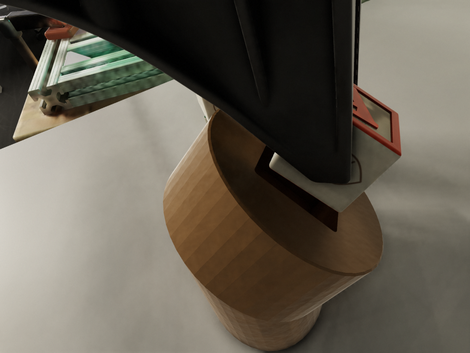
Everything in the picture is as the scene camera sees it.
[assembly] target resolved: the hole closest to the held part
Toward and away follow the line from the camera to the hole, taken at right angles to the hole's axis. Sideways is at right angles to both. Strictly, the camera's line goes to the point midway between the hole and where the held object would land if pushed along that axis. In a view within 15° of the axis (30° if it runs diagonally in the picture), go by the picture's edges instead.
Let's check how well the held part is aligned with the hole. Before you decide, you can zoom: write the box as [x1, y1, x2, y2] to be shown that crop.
[190, 60, 390, 260]
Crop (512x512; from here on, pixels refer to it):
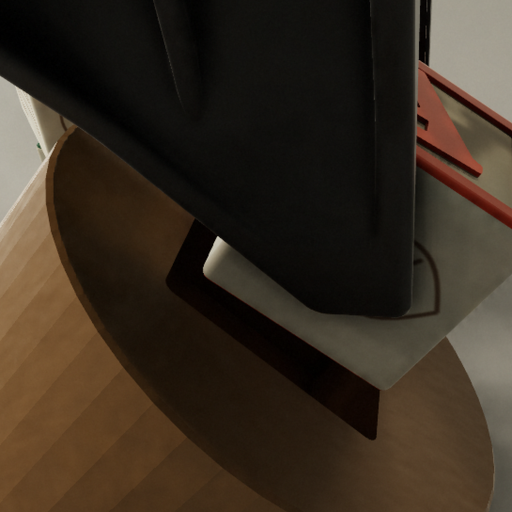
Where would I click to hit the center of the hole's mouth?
(287, 299)
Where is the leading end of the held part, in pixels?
(308, 277)
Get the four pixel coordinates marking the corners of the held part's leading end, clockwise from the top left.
(242, 174), (401, 278), (385, 398), (197, 276)
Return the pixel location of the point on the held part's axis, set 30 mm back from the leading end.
(445, 123)
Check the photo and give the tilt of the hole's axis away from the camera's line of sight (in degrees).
63 degrees
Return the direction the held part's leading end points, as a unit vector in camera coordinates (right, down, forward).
[-0.45, 0.63, 0.63]
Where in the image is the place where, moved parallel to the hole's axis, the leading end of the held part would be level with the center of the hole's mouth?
(287, 298)
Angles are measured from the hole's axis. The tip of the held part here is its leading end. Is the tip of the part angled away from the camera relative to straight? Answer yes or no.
yes
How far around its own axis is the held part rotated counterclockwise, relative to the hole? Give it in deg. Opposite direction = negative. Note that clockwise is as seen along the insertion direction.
0
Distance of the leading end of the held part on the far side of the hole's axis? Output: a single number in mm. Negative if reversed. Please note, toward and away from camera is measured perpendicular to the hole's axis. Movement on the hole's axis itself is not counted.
0
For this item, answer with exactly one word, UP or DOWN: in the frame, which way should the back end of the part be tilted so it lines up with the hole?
DOWN
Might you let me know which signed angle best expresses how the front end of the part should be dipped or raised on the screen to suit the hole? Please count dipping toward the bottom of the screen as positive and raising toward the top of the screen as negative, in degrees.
-3°
